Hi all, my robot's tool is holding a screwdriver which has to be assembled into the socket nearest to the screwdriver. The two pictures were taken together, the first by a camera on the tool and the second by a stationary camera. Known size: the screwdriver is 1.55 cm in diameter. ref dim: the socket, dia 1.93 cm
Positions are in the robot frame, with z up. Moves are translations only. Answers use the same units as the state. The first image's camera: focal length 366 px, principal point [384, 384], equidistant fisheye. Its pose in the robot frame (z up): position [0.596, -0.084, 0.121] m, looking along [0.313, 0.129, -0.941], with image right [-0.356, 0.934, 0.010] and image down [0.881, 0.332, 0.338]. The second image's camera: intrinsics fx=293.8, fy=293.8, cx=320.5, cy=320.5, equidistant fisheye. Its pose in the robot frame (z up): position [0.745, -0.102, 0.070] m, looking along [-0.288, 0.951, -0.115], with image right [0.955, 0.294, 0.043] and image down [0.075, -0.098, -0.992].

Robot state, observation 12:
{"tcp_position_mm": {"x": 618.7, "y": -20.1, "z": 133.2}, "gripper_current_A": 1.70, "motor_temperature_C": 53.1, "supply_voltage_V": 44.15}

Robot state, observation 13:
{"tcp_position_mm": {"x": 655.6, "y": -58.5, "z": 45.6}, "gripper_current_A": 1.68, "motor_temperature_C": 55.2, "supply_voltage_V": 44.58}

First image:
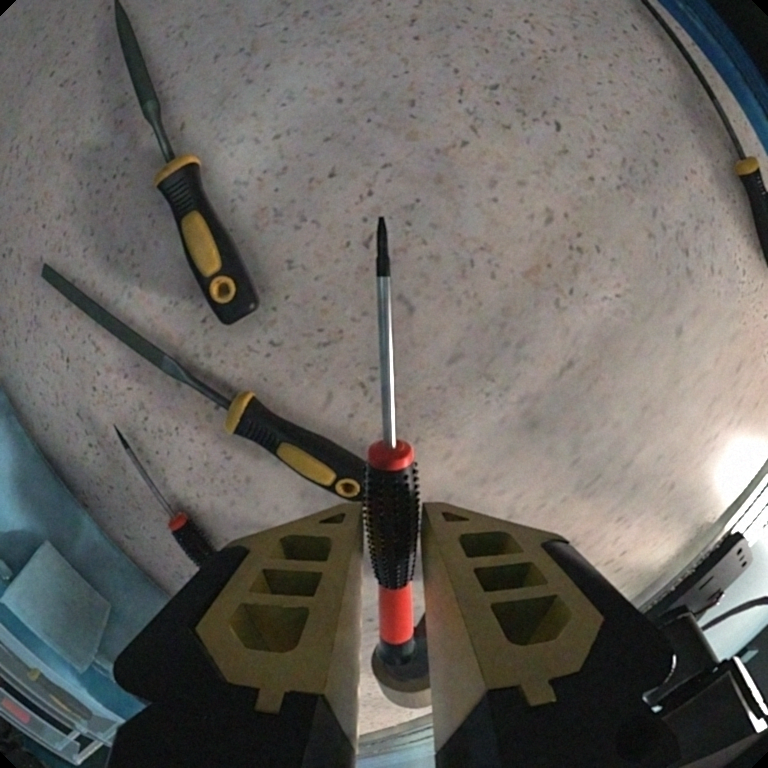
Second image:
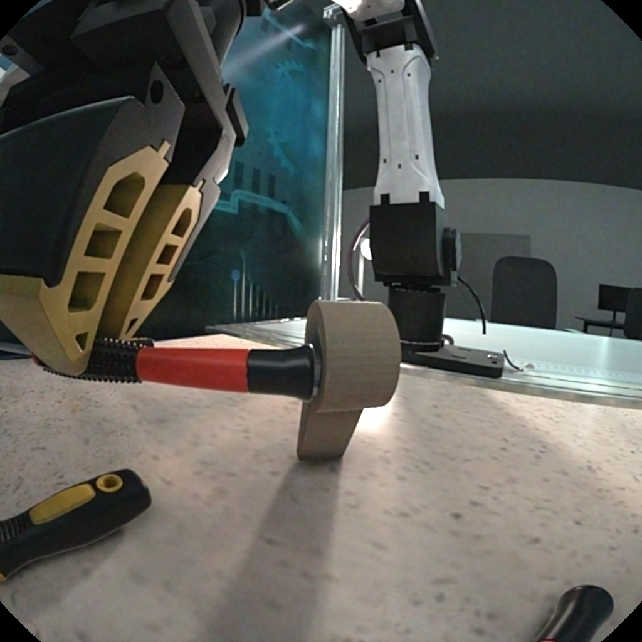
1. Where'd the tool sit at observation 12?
{"x": 618.7, "y": -20.1, "z": 133.2}
